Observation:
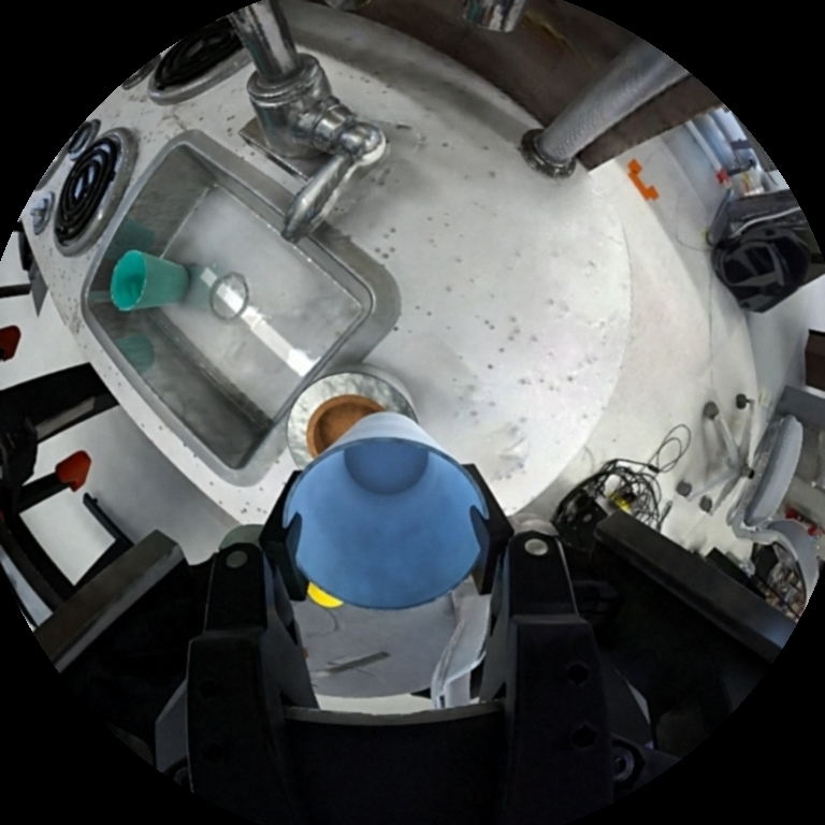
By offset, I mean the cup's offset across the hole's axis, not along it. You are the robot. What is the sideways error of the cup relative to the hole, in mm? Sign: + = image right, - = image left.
+17.3 mm

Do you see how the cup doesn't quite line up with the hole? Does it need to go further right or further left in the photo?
It needs to go further left.

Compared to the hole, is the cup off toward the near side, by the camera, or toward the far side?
Toward the near side, 6.8 mm.

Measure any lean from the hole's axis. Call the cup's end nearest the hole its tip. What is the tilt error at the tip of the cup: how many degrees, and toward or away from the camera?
8° away from the camera

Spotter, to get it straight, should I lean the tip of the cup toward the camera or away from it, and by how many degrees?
Toward the camera, 8°

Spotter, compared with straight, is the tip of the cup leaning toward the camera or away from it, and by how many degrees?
Away from the camera, 8°
